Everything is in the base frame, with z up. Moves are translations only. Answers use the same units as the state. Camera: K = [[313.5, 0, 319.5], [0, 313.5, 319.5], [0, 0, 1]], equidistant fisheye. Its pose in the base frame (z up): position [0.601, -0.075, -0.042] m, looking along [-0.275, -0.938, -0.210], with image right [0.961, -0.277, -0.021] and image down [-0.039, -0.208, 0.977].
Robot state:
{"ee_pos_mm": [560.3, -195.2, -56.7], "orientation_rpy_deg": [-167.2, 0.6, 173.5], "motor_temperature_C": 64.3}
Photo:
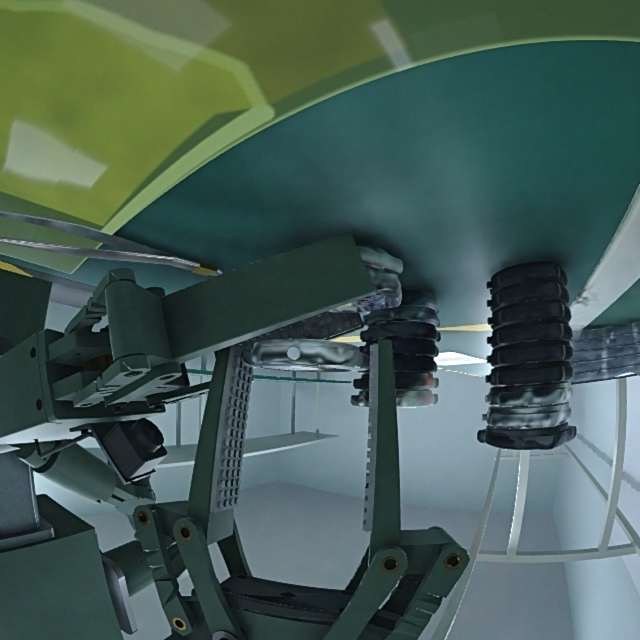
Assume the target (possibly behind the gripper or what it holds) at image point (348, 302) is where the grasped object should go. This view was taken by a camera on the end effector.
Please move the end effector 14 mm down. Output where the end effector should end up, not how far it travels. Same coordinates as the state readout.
[560.3, -195.2, -70.7]
